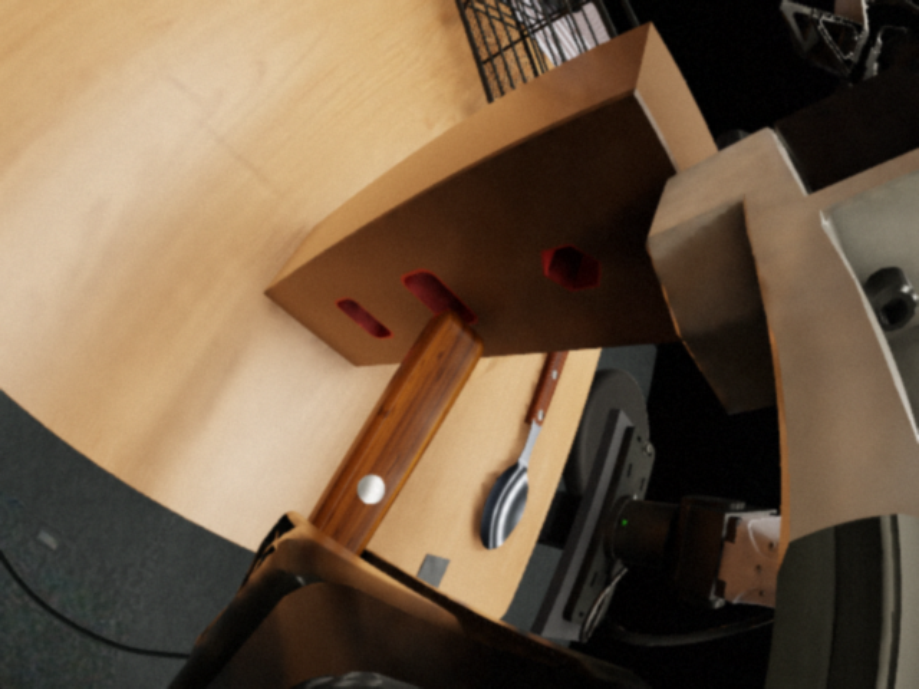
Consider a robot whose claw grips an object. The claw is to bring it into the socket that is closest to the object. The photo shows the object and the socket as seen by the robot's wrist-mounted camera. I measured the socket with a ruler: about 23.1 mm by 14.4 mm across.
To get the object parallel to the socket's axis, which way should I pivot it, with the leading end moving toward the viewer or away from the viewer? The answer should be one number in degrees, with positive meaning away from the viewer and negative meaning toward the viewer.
-4
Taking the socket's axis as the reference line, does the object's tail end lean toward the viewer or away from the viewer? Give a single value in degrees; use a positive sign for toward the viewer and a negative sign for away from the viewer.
+4
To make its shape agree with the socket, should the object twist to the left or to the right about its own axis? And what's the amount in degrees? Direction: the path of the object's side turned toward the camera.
Right, 10°
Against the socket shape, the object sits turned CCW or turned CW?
CCW
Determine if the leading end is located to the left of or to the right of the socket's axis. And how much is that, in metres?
Right, 0.0099 m
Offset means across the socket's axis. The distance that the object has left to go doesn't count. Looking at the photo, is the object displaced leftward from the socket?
No
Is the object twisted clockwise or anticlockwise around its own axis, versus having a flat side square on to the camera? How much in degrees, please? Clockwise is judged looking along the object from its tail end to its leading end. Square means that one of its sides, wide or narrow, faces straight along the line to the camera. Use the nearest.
Clockwise, 21°
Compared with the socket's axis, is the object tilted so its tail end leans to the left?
Yes
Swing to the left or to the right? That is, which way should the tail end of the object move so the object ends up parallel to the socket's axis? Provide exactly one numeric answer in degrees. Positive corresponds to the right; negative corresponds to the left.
+4
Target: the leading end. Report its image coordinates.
[463, 324]
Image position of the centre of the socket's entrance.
[439, 299]
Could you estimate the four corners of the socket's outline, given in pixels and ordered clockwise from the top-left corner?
[399, 279], [428, 269], [480, 320], [448, 326]
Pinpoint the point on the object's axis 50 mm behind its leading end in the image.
[375, 469]
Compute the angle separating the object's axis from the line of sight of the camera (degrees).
58°
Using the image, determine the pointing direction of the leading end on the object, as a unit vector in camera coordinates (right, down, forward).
[0.45, -0.75, 0.49]
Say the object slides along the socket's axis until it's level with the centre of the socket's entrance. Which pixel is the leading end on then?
[467, 317]
